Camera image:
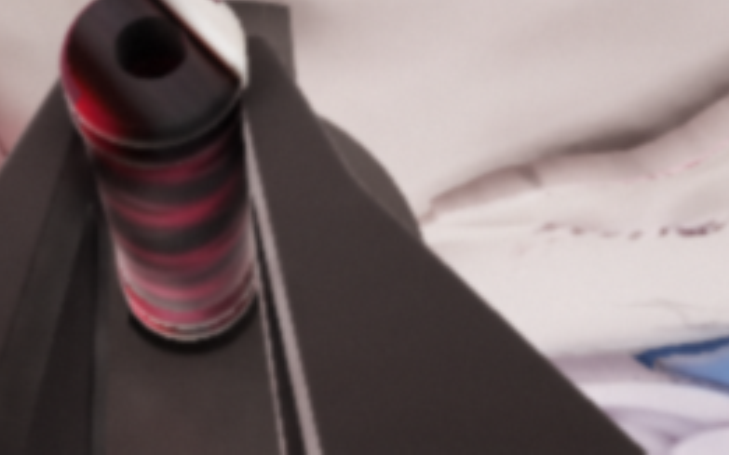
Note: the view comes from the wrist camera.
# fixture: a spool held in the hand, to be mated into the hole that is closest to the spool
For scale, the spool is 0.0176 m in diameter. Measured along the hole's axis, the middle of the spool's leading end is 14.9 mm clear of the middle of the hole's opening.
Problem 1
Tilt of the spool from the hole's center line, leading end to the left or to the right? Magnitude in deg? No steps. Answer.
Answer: 0 deg
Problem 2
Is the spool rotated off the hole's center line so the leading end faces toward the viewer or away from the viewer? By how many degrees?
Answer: away, 2 deg
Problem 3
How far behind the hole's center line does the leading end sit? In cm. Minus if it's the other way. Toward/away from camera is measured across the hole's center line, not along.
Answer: -0.55
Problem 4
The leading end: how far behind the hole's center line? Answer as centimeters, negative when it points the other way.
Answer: -0.55
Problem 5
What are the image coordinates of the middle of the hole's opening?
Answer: [191, 284]
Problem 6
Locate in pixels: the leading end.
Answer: [190, 275]
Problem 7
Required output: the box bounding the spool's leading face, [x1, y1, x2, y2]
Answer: [122, 213, 257, 341]
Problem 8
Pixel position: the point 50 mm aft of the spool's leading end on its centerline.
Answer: [154, 71]
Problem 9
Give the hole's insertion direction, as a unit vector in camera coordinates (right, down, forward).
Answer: [0.07, 0.60, 0.80]
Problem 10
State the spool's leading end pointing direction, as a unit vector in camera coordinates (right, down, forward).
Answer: [0.06, 0.57, 0.82]
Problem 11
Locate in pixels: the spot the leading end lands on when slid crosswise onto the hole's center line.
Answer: [182, 237]
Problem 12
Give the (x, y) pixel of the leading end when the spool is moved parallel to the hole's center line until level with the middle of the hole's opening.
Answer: [198, 320]
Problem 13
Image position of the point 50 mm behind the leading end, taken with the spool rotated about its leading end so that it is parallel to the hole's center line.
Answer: [150, 59]
